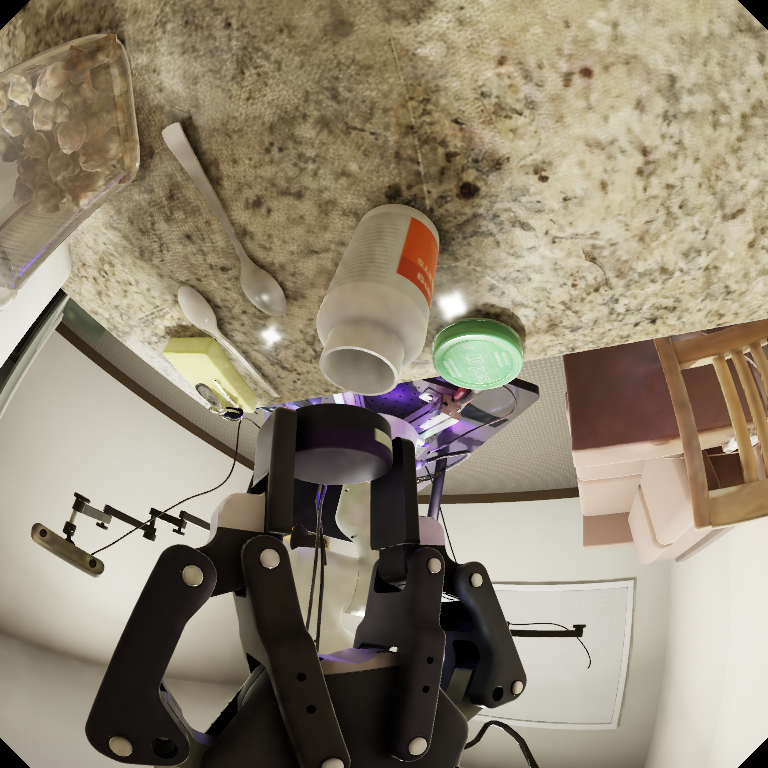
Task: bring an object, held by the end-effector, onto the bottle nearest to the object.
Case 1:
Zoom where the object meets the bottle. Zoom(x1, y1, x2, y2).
zoom(190, 280, 450, 540)
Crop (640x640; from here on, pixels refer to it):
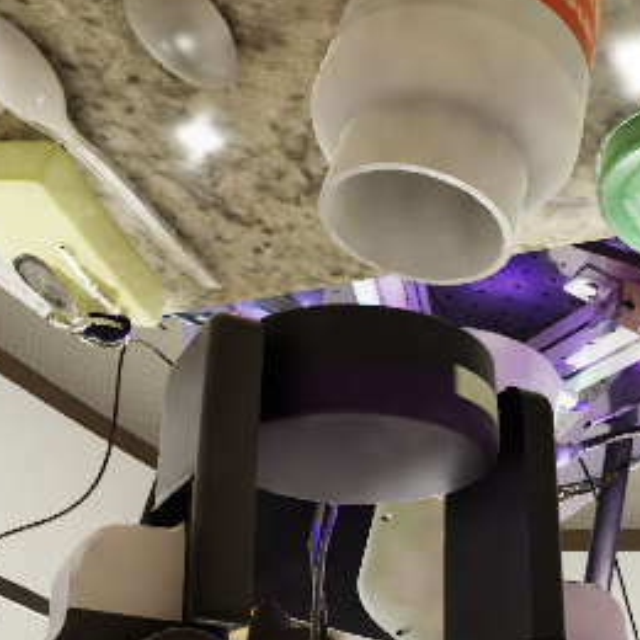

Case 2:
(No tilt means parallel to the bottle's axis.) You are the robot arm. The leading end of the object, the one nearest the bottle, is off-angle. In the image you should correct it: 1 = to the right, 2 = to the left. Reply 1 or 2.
1

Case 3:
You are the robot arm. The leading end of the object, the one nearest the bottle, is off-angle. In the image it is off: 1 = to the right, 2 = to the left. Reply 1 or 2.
2

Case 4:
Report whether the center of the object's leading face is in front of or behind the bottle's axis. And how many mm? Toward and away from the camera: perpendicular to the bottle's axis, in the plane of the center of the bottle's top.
In front, 7.3 mm
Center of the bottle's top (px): x=414, y=229
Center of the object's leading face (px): x=356, y=370
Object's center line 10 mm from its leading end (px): x=354, y=435
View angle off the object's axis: 64 degrees
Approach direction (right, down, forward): [0.19, -0.81, 0.55]
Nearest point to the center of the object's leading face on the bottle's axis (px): x=368, y=394
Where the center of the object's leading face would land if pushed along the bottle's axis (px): x=406, y=200
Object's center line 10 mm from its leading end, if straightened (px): x=338, y=433
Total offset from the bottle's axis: 7.8 mm
